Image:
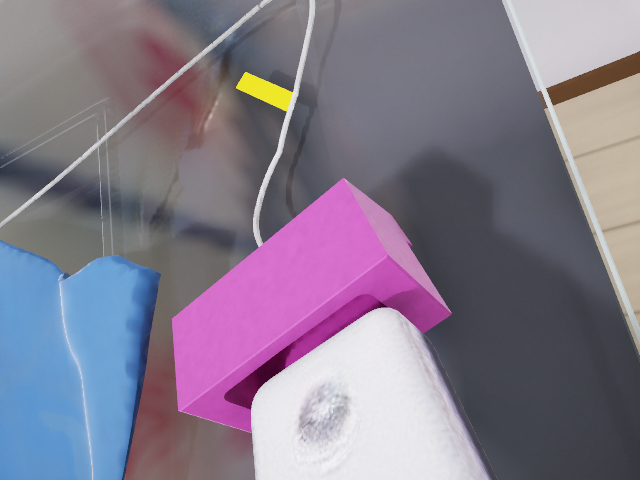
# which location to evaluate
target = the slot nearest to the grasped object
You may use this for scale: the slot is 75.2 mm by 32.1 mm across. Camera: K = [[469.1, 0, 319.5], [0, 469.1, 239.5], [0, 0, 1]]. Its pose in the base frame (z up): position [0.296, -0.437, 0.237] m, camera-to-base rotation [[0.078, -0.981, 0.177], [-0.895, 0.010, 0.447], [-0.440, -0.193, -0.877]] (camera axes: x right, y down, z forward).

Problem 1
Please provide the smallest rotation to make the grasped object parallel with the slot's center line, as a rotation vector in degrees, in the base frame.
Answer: [4, -5, 2]

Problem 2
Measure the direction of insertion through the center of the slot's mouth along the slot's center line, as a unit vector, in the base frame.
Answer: [0.73, 0.56, -0.38]

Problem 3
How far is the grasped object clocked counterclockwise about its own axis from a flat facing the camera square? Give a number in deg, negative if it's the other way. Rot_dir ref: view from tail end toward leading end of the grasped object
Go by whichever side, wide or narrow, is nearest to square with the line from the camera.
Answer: +28

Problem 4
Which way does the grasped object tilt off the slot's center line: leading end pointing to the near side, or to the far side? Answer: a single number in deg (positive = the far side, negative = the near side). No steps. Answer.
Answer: +5

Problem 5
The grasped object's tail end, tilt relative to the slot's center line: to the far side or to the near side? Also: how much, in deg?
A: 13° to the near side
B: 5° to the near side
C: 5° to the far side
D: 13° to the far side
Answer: B

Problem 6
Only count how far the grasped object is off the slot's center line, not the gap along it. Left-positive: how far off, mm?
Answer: -8.4 mm

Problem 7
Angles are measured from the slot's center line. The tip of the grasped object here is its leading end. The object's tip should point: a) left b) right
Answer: a

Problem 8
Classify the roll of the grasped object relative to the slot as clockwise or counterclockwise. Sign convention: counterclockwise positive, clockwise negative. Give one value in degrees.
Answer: 0

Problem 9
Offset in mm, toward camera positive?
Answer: 4.0 mm

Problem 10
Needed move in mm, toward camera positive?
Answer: -4.0 mm

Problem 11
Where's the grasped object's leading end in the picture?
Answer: (334, 357)

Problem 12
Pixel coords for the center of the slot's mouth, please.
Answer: (312, 359)

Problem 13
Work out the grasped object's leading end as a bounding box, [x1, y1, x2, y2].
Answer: [257, 302, 411, 404]

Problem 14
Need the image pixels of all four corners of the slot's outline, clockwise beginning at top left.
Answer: (216, 397), (364, 289), (406, 321), (269, 416)

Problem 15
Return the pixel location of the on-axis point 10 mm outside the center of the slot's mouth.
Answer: (319, 380)

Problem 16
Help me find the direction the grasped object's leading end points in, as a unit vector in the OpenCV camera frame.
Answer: [-0.19, -0.60, 0.78]

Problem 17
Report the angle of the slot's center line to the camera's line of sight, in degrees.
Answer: 57

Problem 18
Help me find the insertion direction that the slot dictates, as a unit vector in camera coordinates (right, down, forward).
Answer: [-0.28, -0.64, 0.72]

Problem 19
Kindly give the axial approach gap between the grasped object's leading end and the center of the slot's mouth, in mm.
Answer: 5.3

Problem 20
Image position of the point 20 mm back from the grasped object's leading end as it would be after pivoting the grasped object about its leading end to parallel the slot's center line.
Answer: (350, 403)

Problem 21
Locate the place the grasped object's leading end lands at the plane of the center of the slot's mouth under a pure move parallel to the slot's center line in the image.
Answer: (330, 346)
